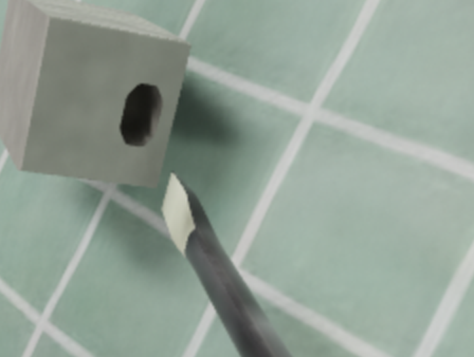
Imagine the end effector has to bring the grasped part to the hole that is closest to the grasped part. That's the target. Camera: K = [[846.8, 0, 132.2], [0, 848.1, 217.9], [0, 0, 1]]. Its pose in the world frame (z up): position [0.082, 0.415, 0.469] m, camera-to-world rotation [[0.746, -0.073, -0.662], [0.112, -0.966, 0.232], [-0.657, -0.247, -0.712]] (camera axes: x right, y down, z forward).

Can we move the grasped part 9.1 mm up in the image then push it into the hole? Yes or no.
No. Swing the grasped part's tail end 8° right, pivoting on its leading end. Then make that move, and push it straight in.
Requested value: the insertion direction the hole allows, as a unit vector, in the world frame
[-0.78, 0.52, -0.35]
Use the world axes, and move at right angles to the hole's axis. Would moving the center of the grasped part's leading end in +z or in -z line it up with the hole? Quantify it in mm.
3.8 mm +z
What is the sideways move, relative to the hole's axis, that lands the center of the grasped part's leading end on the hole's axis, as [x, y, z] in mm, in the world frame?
[3.5, 7.6, 3.8]
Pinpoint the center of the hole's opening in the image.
[141, 115]
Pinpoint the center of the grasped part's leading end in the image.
[168, 191]
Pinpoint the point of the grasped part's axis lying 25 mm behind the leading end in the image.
[199, 242]
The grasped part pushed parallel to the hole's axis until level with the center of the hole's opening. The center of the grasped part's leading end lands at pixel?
[136, 158]
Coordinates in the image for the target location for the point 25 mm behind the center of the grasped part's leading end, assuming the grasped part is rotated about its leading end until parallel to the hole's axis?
[219, 242]
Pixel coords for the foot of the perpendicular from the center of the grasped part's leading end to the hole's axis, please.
[174, 144]
